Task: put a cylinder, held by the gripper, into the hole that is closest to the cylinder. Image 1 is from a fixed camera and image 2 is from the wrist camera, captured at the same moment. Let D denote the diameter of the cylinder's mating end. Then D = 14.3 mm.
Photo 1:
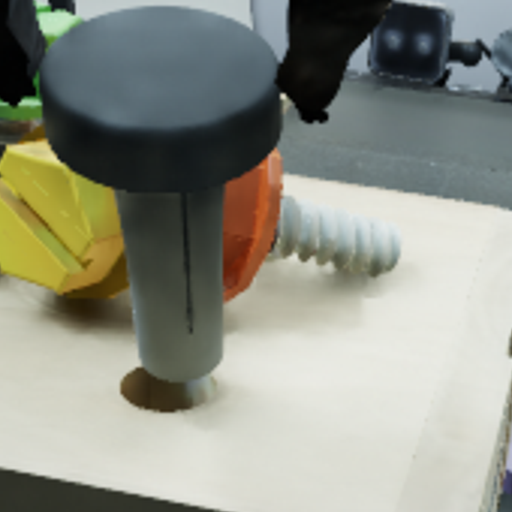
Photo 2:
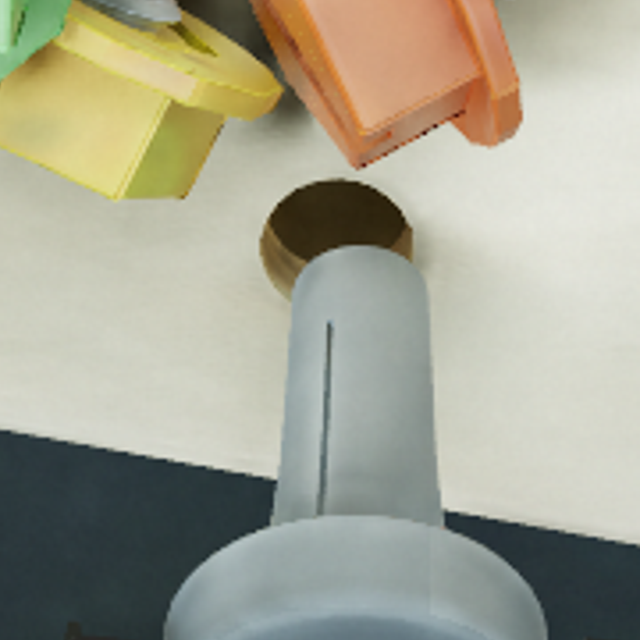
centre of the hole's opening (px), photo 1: (168, 385)
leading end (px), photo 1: (181, 352)
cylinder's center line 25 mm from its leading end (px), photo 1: (173, 235)
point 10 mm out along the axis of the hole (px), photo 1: (167, 334)
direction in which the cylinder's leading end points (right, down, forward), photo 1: [-0.07, 0.71, 0.71]
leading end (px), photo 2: (360, 295)
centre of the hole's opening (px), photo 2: (337, 249)
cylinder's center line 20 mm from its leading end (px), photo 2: (358, 433)
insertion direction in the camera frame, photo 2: [-0.03, -0.44, 0.90]
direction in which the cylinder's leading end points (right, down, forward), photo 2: [-0.02, -0.64, 0.77]
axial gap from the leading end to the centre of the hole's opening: 7.7 mm
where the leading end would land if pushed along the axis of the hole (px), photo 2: (360, 262)
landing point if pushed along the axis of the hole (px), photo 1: (181, 391)

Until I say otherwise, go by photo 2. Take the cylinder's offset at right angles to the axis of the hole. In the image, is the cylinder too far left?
No

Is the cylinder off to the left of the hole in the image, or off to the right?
It's off to the right.

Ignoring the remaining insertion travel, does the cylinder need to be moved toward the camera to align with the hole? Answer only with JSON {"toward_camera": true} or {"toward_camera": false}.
{"toward_camera": true}

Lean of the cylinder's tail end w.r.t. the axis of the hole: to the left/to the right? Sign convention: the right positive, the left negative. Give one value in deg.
0

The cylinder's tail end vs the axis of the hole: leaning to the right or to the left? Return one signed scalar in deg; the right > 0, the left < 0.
0

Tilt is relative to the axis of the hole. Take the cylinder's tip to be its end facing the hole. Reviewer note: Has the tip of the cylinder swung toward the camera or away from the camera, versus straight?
The tip has swung 14° toward the camera.

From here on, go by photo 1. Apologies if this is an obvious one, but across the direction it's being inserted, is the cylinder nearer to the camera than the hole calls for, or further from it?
nearer

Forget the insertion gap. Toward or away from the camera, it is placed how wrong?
Too much toward the camera
